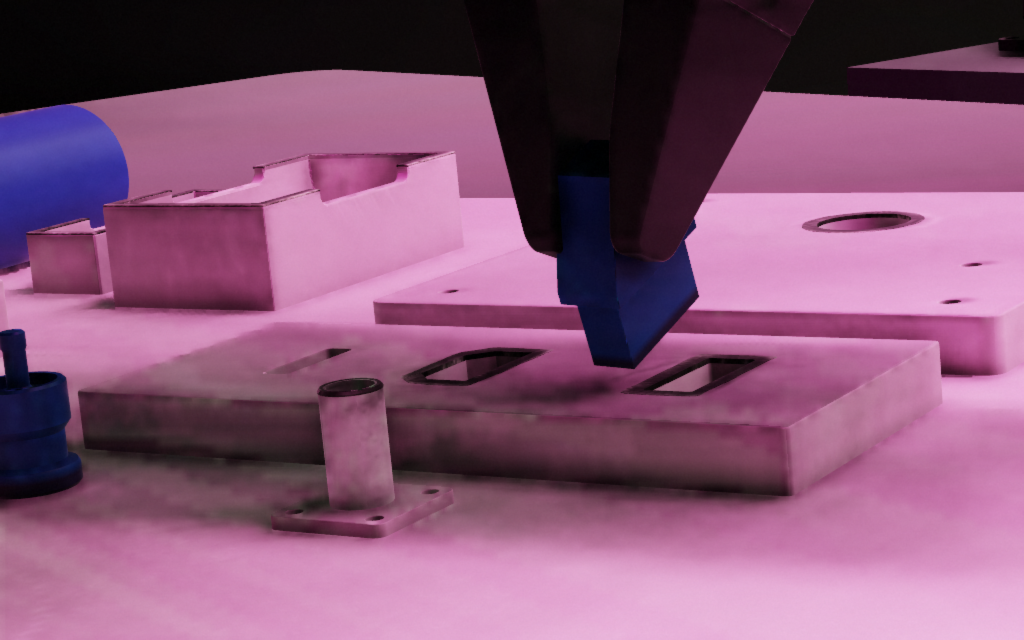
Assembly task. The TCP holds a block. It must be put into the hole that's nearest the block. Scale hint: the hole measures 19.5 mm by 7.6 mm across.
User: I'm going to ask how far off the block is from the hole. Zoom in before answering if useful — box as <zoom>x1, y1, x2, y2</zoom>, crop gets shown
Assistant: <zoom>410, 20, 850, 460</zoom>
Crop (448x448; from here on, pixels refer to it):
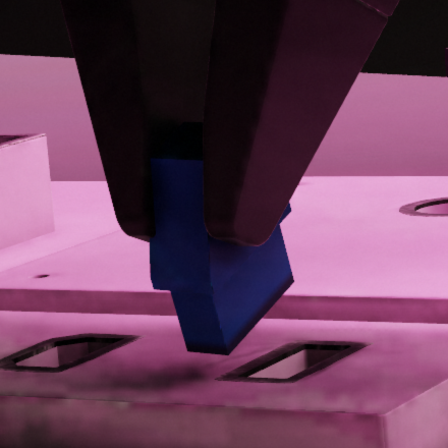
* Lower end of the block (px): (241, 316)
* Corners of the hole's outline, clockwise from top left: (235, 376), (303, 344), (353, 345), (287, 378)
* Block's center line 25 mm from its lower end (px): (196, 151)
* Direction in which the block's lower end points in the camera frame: [0.25, 0.85, 0.47]
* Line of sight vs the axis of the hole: 78 deg
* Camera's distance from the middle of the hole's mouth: 33.6 cm
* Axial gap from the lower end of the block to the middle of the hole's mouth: 6.8 mm
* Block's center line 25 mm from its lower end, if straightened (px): (226, 129)
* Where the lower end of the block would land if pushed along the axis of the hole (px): (245, 365)

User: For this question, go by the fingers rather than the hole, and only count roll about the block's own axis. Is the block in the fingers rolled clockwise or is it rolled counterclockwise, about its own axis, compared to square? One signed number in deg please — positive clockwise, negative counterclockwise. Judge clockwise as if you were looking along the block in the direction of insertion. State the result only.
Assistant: 5

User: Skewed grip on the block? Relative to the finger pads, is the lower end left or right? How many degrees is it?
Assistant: 0 deg

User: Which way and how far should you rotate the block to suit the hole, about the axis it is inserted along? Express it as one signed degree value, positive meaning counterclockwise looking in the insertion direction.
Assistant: +4°

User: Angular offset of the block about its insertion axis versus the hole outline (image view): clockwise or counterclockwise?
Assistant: clockwise

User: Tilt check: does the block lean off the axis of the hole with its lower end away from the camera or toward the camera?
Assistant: Away

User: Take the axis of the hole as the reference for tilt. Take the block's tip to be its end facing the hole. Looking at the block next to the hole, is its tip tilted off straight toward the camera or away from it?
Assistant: Its tip is tilted off away from the camera.

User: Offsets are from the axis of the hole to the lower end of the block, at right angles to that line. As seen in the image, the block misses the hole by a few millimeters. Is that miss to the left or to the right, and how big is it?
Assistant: To the left, 6.7 mm

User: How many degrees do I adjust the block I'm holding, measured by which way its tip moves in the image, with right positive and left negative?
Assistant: -9°
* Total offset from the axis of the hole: 6.7 mm
